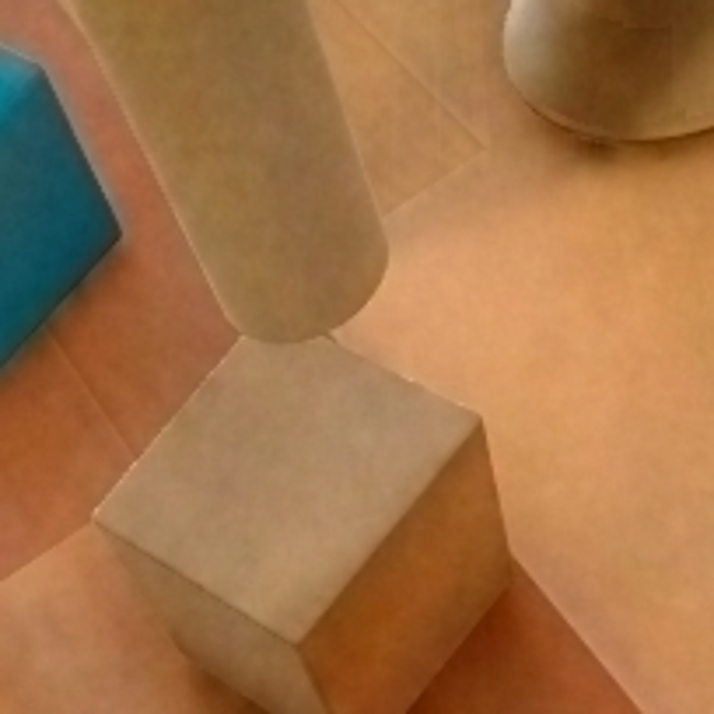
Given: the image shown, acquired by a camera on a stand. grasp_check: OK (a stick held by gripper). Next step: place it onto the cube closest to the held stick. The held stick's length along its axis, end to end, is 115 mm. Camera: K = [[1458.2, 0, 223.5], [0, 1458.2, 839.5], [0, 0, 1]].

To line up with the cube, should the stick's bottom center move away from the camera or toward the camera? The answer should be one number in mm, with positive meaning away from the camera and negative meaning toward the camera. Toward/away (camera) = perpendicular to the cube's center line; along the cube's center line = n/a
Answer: -4

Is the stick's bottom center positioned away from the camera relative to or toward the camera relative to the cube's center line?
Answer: away
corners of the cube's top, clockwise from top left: (265, 304), (486, 413), (295, 647), (85, 516)
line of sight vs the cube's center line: 38°

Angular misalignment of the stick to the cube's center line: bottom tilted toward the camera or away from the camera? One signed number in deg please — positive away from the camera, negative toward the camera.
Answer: -2
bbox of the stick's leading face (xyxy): [223, 203, 391, 347]
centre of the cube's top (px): (279, 466)
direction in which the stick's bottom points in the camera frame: [0.36, 0.36, 0.86]
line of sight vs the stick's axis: 46°
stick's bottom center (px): (305, 274)
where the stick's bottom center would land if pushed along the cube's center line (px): (348, 403)
